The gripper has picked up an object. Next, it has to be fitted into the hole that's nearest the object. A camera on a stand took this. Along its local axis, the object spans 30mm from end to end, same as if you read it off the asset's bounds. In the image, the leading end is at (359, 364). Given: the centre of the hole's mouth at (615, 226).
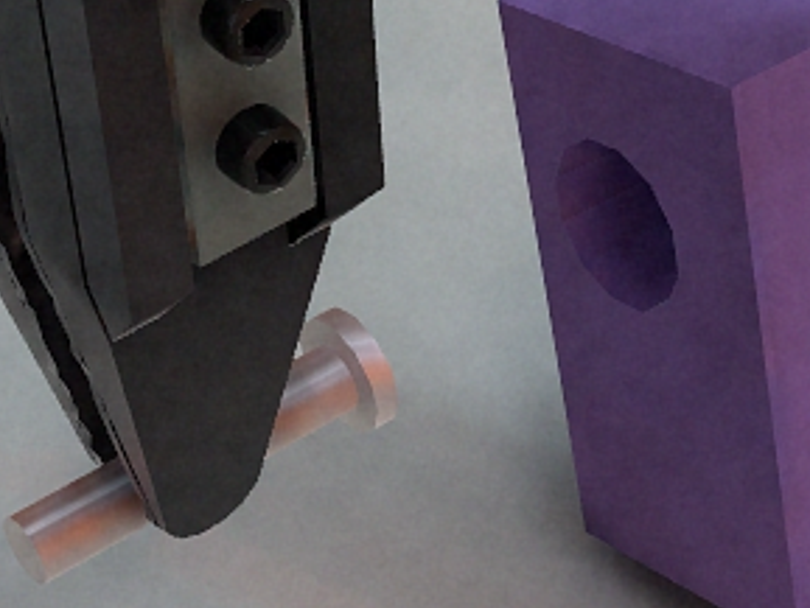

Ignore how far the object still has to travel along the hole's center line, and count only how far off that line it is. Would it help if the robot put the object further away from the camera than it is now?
Yes
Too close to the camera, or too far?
Too close.
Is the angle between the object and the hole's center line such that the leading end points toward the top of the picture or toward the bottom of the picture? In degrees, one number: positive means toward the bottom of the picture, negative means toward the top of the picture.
-2
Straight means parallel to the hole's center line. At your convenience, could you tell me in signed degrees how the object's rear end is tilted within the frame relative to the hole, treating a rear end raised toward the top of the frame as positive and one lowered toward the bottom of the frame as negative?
-2°
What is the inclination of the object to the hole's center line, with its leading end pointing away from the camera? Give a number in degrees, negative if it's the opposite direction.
-2
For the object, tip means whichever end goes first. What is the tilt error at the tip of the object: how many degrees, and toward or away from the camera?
2° toward the camera
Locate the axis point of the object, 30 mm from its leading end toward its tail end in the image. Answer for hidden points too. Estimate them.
(24, 551)
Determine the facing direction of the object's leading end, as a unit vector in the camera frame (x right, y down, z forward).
[0.75, -0.45, 0.49]
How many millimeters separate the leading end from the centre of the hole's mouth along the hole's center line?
30.3 mm
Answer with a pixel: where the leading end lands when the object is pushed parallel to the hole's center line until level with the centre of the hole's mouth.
(654, 212)
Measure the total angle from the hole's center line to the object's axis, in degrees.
3°
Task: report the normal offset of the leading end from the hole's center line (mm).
6.5 mm
